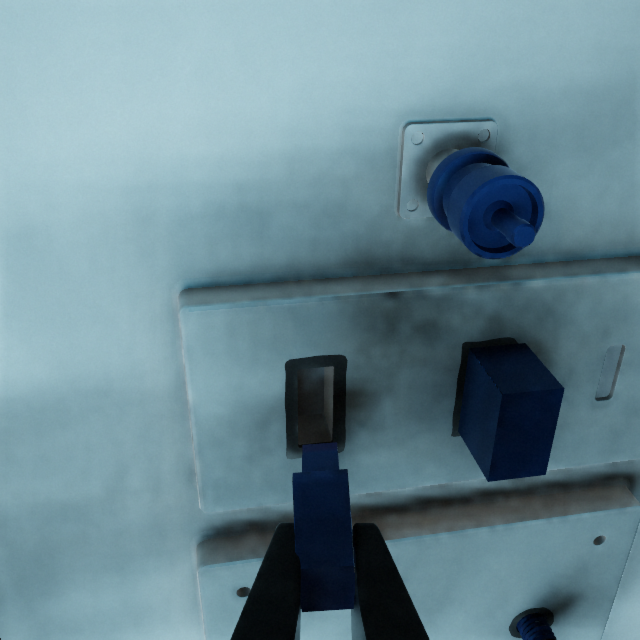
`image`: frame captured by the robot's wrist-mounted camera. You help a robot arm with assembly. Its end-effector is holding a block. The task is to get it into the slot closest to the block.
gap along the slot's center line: 10.2 mm
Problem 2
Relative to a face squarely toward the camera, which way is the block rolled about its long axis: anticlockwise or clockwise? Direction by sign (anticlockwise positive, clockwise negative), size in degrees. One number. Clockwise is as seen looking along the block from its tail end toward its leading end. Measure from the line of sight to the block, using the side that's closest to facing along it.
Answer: +3
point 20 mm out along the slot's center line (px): (335, 476)
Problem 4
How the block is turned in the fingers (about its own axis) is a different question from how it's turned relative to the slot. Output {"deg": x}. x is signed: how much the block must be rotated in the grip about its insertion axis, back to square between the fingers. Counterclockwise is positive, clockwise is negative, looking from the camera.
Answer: {"deg": -6}
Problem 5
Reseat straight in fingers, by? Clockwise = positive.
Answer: +6°
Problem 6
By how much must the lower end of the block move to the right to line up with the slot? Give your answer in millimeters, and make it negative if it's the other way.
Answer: +2.5
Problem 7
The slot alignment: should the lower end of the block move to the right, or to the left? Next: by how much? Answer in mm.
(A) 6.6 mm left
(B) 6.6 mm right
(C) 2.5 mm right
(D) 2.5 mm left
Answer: C
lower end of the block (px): (323, 481)
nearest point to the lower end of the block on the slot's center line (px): (325, 440)
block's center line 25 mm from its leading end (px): (327, 585)
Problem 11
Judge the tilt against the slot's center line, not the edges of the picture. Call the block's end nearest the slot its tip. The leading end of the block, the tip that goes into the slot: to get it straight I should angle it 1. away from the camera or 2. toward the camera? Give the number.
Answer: 2
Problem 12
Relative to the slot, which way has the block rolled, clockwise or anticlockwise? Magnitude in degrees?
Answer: anticlockwise, 4°
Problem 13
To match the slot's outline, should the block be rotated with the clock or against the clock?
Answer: with
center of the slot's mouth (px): (316, 408)
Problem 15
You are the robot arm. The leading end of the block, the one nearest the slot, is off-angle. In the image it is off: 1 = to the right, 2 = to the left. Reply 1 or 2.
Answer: 1
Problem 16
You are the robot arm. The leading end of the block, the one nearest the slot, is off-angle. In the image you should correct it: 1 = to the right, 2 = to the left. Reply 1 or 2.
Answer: 2
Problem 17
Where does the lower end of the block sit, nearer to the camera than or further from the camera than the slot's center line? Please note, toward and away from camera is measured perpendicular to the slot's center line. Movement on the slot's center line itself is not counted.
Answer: further
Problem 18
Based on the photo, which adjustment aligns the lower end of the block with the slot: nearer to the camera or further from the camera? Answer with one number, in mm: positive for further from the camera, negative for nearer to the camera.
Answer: -9.9
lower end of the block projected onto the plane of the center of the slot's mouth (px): (314, 448)
